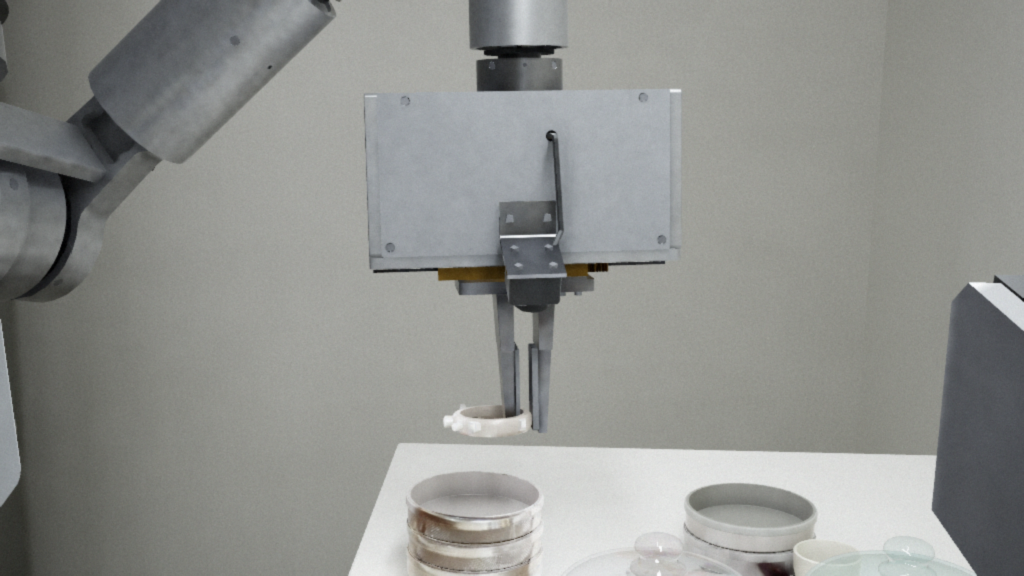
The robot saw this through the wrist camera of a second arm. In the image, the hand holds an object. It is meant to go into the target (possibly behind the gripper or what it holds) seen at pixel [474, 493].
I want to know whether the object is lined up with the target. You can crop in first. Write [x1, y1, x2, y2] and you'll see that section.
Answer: [310, 316, 570, 576]
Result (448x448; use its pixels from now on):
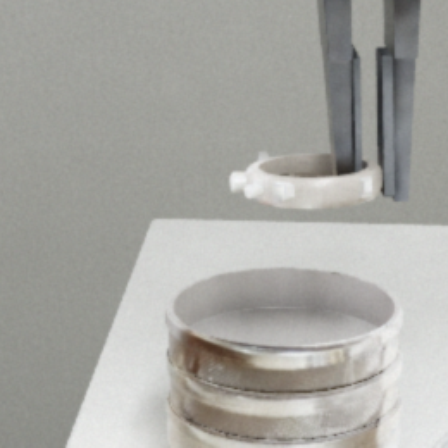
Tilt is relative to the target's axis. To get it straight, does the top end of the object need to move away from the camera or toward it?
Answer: Toward
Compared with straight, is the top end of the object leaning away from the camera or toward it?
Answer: Away
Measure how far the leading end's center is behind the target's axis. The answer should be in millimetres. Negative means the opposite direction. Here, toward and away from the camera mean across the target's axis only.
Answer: 14.1
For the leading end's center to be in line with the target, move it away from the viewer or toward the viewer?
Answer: toward
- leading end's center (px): (313, 195)
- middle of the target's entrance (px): (284, 305)
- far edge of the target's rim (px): (285, 268)
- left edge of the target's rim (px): (172, 304)
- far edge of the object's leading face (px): (313, 181)
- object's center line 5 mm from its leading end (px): (313, 178)
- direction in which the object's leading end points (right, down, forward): [0.02, 0.99, 0.10]
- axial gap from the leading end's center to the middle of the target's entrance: 28.8 mm
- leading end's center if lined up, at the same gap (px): (285, 209)
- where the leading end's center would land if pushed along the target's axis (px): (312, 289)
